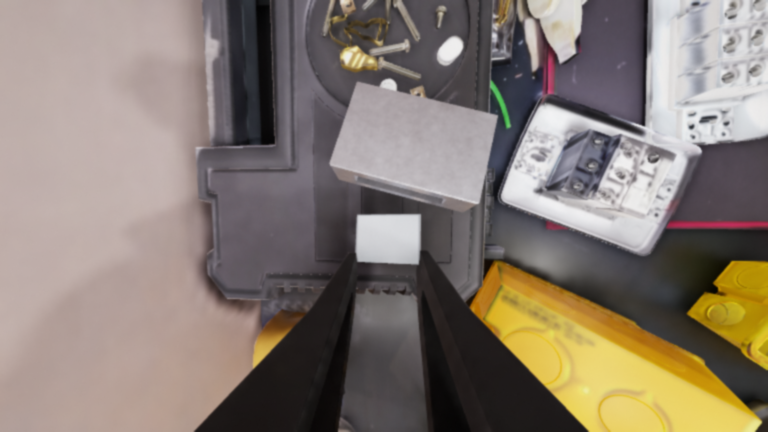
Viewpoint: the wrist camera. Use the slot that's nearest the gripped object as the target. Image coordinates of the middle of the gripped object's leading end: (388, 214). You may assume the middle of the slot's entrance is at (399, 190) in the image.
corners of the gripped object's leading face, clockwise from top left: (356, 214), (420, 214), (420, 215), (358, 215)
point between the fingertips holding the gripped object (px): (387, 260)
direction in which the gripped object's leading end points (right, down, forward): [0.03, -0.99, 0.14]
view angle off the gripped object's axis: 82 degrees
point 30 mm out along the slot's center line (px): (375, 276)
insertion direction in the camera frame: [0.27, -0.95, 0.16]
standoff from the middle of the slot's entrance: 5.7 mm
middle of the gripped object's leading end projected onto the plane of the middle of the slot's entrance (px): (391, 202)
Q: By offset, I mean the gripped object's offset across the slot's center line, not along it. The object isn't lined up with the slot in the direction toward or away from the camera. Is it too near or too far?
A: Too far
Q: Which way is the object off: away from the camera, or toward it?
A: away
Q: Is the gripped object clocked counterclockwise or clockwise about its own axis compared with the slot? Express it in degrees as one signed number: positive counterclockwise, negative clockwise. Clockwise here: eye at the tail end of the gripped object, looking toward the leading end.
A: 13
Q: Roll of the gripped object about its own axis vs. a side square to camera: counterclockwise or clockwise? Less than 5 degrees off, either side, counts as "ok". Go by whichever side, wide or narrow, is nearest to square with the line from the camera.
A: counterclockwise
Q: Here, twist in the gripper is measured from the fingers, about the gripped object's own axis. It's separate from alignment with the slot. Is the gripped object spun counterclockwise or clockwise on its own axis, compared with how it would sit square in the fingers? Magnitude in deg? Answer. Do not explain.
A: 14 degrees counterclockwise
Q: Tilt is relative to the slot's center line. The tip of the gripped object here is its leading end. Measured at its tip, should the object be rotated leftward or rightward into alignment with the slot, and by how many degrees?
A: Rightward, 14°
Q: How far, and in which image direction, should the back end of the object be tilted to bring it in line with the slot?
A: 14° to the left
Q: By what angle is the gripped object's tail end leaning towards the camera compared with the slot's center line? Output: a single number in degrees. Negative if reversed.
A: -1
